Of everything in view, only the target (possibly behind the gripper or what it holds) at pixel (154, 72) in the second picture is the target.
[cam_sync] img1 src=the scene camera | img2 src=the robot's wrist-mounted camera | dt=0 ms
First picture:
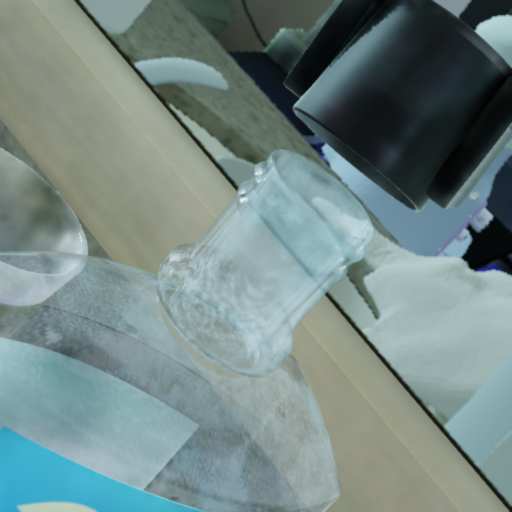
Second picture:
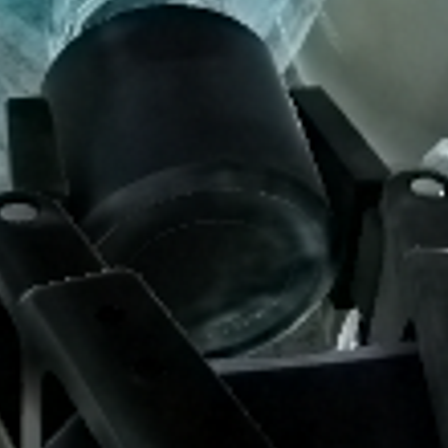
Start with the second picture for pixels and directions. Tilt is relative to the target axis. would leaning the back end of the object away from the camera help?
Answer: no

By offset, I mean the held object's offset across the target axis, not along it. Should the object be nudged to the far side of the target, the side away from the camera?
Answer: No

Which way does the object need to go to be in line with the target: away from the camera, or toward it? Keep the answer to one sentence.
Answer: It needs to go toward the camera.
